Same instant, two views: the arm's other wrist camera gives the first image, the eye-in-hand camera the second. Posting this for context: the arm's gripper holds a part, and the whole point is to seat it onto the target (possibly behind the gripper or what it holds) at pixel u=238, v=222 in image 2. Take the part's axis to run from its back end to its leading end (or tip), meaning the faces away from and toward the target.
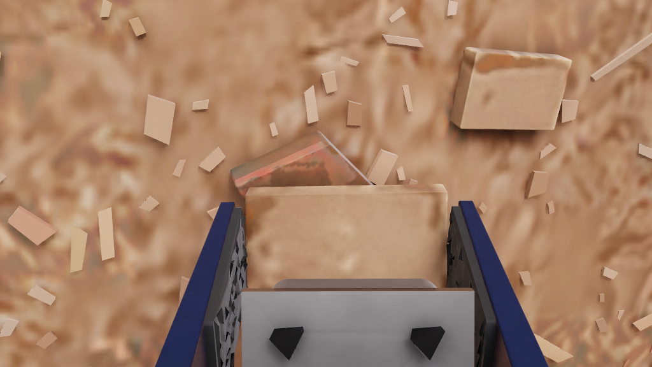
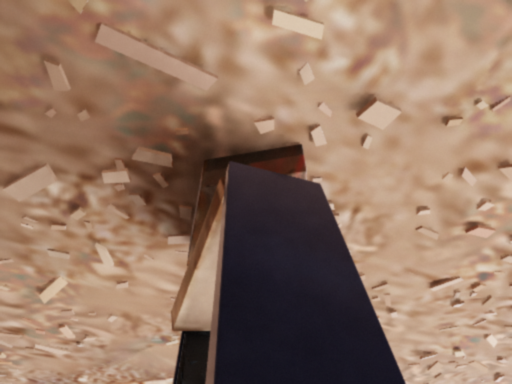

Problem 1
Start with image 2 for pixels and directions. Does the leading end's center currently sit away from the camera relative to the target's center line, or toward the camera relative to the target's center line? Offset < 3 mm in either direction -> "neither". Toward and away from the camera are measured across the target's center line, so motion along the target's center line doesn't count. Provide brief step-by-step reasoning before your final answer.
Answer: Image 2: leading end at [237, 254], target at [238, 222]
Image 1: leading end at [346, 243], target at [335, 220]
Let g be the gap along the axis, d the offset away from image 2's camera, and s the offset to the right in image 2
s ≈ -0.4 mm
In image 2 it looks 10.3 mm out along the axis: 0.75 g + 0.66 d = 10.3
In image 1 it looks -0.9 mm across the axis (right is positive): 0.97 d + 0.24 s = -0.9
Solving: g = 14.5 mm, d = -0.8 mm
Answer: neither
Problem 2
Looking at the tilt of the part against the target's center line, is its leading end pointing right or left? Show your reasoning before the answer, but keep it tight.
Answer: Leading end at [237, 254]
10 mm back along its center line: [243, 275]
If it were straight, that would be at [236, 280]
The difference has a component of 6.2 px right
At about 3.28 px/mm, that's 6.2 / 3.28 = 1.9 mm
Its back end leans asin(1.9 / 10) = 11° that way, so its leading end points left
Answer: Left
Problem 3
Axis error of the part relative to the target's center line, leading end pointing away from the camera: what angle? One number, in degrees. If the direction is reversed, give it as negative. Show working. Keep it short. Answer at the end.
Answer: Leading end at [237, 254]
10 mm back along its center line: [243, 275]
If it were straight, that would be at [236, 280]
The difference has a component of 3.9 px toward the camera
At about 1.84 px/mm, that's 3.9 / 1.84 = 2.1 mm
Its back end leans asin(2.1 / 10) = 12° that way, so its leading end points away from the camera
Answer: 12
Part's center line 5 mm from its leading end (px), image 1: [346, 249]
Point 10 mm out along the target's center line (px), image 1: [344, 235]
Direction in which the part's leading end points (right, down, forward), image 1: [0.01, -0.25, 0.97]
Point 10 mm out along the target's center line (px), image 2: [238, 244]
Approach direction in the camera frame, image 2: [-0.02, -0.70, 0.71]
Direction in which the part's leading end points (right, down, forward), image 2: [-0.22, -0.52, 0.82]
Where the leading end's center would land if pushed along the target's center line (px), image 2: [237, 220]
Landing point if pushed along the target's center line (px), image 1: [333, 222]
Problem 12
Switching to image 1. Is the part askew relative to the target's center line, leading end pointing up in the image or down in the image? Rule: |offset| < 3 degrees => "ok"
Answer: Down
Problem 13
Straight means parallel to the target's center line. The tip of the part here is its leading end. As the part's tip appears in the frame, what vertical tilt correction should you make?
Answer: Tip tilted up
